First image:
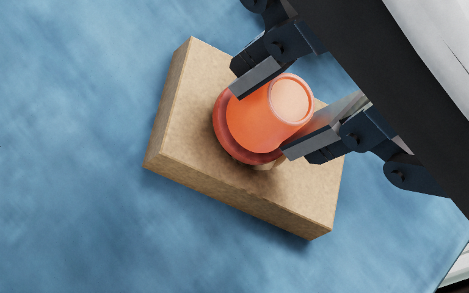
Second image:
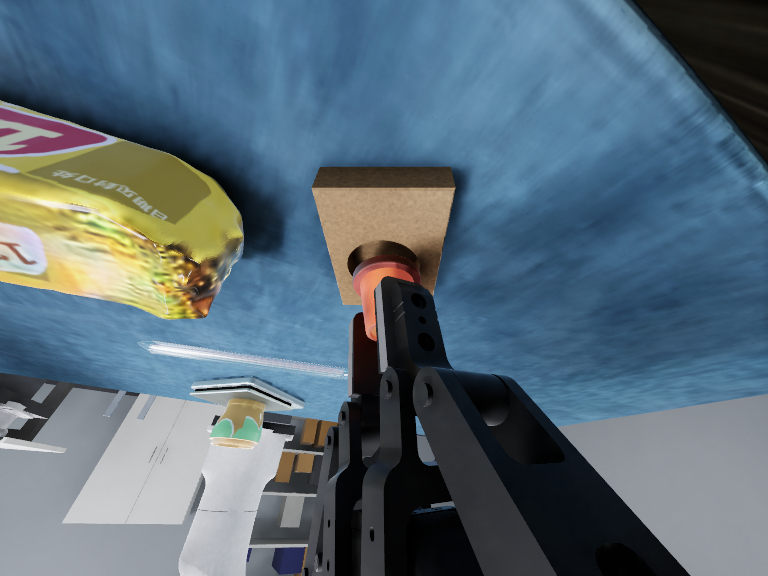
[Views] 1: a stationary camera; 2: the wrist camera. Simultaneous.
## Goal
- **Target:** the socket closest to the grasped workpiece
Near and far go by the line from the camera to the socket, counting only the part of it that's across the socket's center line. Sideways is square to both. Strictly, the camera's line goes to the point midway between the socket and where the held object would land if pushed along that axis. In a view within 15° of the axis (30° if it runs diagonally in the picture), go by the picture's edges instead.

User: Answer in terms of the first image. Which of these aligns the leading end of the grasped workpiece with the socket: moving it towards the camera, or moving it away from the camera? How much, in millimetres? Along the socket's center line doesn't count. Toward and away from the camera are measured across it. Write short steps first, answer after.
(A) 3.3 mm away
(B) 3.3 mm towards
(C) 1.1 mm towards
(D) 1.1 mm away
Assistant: The first image: leading end at [250, 123], socket at [253, 126]
The second image: leading end at [386, 277], socket at [383, 267]
Let g be the gap along the axis, d the offset away from the first image's camera, and s the offset downward in the first image
s ≈ -1.7 mm
In the first image it looks -0.4 mm out along the axis: 0.62 g + 0.79 d = -0.4
In the second image it looks 4.8 mm out along the axis: 0.74 g - 0.35 d - 0.57 s = 4.8
Solving: g = 3.6 mm, d = -3.3 mm
Answer: A
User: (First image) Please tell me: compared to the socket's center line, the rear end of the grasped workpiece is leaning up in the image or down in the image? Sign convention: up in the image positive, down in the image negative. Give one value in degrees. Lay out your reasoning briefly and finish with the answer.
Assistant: Leading end at [250, 123]
30 mm back along its center line: [290, 99]
If it were straight, that would be at [293, 94]
The difference has a component of 3.1 px down in the image
At about 2.79 px/mm, that's 3.1 / 2.79 = 1.1 mm
Its rear end leans asin(1.1 / 30) = 2° that way, so its leading end points up in the image
Answer: -2
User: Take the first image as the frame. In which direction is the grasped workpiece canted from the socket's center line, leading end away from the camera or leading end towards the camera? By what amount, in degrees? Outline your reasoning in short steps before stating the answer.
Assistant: If it were straight, the grasped workpiece would be seen about 38° from end-on
It's seen about 33° from end-on
Its rear end leans 38 - 33 = 5° towards the camera, so its leading end points away from the camera
Answer: Away, 5°
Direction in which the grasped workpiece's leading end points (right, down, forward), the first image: [-0.46, 0.26, 0.85]
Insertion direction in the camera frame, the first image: [-0.49, 0.33, 0.80]
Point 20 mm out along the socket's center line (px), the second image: [381, 300]
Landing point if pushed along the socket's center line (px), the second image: [386, 272]
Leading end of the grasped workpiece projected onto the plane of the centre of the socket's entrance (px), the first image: [246, 126]
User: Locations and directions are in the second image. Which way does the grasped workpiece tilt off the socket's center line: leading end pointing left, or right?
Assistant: Left
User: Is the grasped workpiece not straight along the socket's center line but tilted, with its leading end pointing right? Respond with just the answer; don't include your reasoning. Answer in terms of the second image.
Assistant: No
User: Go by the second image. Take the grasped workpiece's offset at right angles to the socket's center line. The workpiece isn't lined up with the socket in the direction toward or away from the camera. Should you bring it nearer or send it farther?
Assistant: Nearer
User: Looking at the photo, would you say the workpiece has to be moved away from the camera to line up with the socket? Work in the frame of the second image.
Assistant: No
